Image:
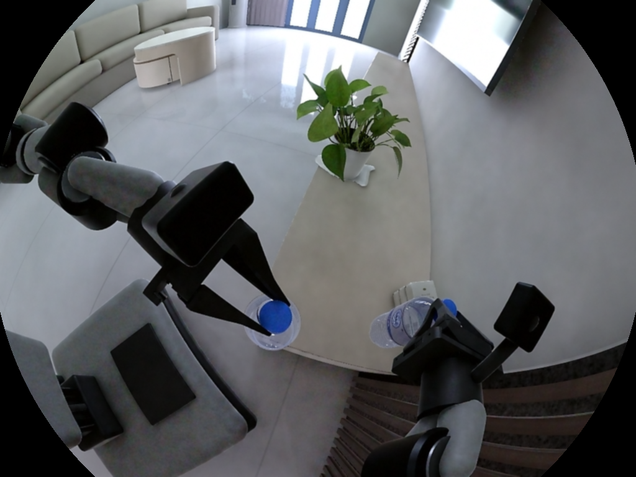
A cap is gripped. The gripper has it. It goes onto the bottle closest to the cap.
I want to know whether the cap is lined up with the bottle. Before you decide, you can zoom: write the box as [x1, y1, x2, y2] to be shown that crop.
[230, 270, 330, 370]
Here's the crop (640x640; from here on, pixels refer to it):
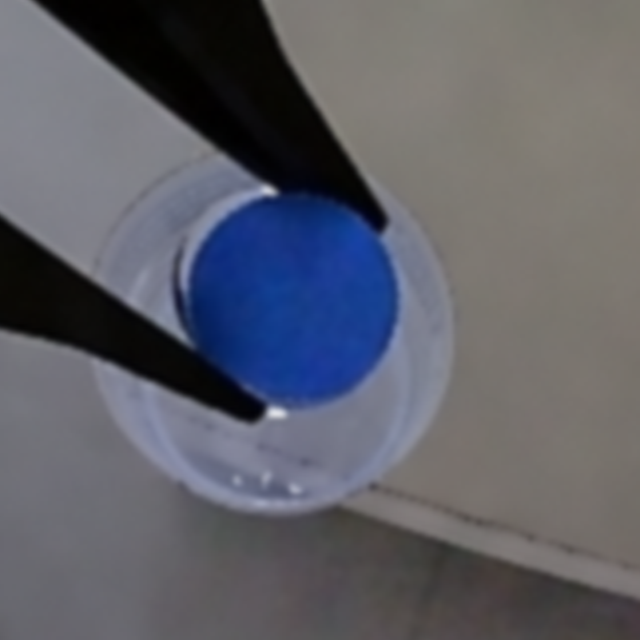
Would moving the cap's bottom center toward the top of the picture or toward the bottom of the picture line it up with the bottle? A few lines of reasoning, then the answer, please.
Bottom at (289, 306), bottle at (267, 272)
Gap along the axis ≈ 6.1 mm
Pushed straight on, it lands at (289, 312)
Its miss has a component of 38.2 px toward the bottom of the picture
Scale that way ≈ 6.67 px/mm
Offset = 38.2 / 6.67 = 5.7 mm
Answer: Up
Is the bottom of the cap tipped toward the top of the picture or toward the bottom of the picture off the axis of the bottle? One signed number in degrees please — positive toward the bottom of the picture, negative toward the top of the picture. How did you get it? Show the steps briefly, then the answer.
Bottom at (289, 306)
10 mm back along its center line: (293, 297)
If it were straight, that would be at (289, 294)
The difference has a component of 2.1 px toward the bottom of the picture
At about 7.23 px/mm, that's 2.1 / 7.23 = 0.3 mm
Its top leans asin(0.3 / 10) = 2° that way, so its bottom points toward the top of the picture
Answer: -2
